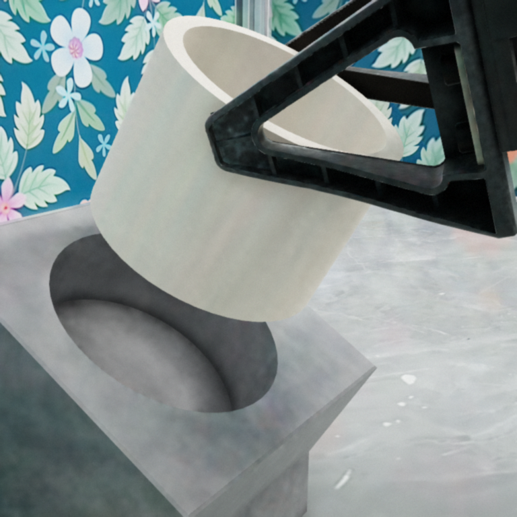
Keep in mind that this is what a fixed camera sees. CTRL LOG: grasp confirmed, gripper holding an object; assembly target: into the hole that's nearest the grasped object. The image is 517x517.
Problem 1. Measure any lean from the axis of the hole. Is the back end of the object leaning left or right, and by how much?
Left, 2°
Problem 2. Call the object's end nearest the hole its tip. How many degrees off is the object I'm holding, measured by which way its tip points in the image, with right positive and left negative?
2°
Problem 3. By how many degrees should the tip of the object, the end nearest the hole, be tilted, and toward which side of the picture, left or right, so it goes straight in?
2° to the left
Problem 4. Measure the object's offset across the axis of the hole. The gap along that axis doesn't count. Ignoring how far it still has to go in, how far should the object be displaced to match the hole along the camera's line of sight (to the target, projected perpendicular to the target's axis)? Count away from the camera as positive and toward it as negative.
-11.2 mm
